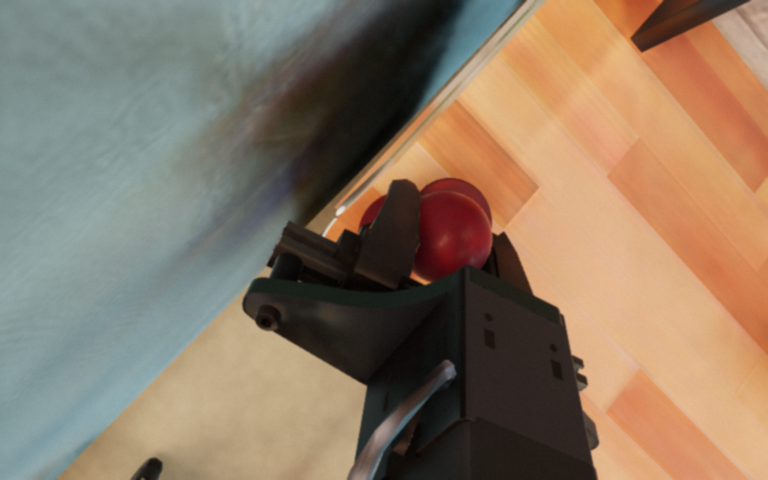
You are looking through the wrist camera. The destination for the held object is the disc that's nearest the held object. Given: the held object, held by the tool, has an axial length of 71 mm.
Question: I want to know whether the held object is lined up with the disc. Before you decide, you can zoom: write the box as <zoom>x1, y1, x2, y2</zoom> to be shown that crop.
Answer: <zoom>240, 80, 530, 370</zoom>
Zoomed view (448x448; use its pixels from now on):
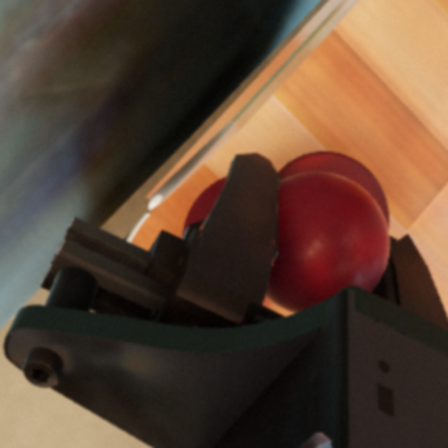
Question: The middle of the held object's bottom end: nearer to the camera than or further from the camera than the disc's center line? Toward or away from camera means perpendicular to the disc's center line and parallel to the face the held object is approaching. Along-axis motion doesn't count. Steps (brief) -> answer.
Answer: Leading end at [249, 241], disc at [327, 220]
Gap along the axis ≈ 0.9 mm
Pushed straight on, it lands at [248, 241]
Its miss has a component of 78.5 px nearer to the camera
Scale that way ≈ 3.34 px/mm
Offset = 78.5 / 3.34 = 23.5 mm
So: Nearer
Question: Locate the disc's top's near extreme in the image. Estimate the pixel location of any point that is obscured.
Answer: [259, 220]
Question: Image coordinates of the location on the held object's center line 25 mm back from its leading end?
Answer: [275, 242]
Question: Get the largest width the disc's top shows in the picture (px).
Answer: 138
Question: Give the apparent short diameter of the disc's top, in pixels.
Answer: 130
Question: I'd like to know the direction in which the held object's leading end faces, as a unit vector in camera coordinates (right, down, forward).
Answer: [-0.23, -0.02, 0.97]
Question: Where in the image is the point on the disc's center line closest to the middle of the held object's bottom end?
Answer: [328, 220]
